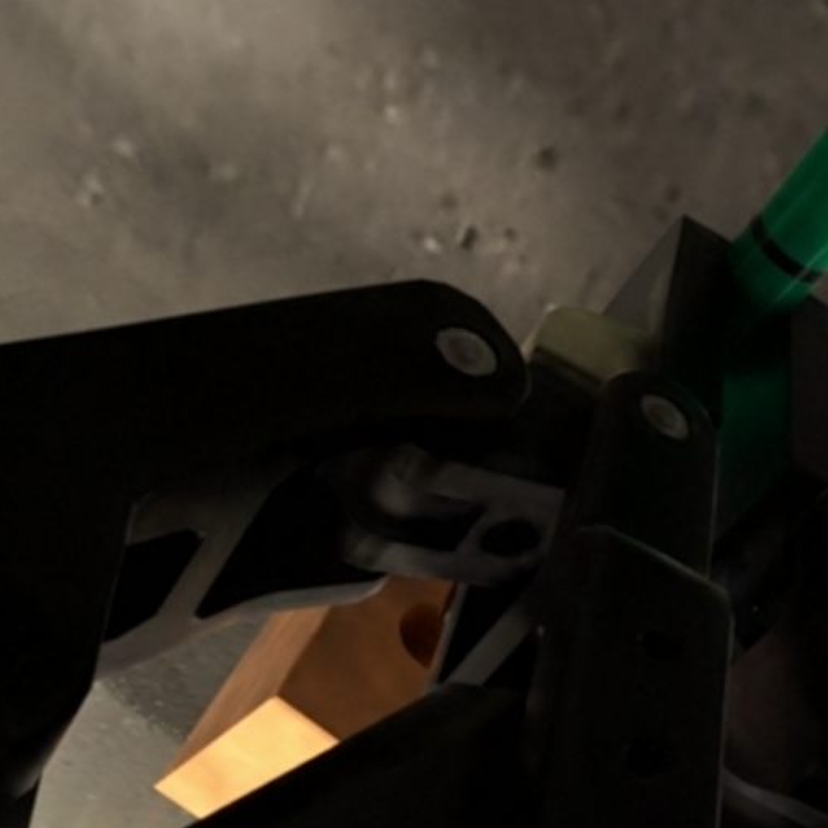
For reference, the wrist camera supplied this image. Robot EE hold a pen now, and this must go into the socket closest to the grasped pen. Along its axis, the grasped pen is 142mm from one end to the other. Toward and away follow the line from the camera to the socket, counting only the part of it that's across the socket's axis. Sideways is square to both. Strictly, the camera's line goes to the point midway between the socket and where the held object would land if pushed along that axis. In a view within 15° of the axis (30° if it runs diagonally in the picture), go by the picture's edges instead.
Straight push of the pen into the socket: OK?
Not yet. Tilt the pen's tail end 8.0° toward the bottom of the picture and 2.3° to the far side, pivoting on its leading end. Shift the pen 0.003 m to the near side. Then slide it straight in.
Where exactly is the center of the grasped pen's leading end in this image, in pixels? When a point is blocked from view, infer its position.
[448, 619]
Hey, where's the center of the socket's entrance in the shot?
[429, 636]
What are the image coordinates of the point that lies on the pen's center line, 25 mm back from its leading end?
[525, 534]
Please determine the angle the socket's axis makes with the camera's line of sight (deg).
40.2
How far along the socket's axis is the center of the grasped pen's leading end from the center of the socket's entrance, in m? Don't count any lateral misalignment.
0.003 m
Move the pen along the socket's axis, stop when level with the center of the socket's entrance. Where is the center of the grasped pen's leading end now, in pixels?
[439, 625]
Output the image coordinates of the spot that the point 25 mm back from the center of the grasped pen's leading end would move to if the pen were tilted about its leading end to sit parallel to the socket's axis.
[544, 551]
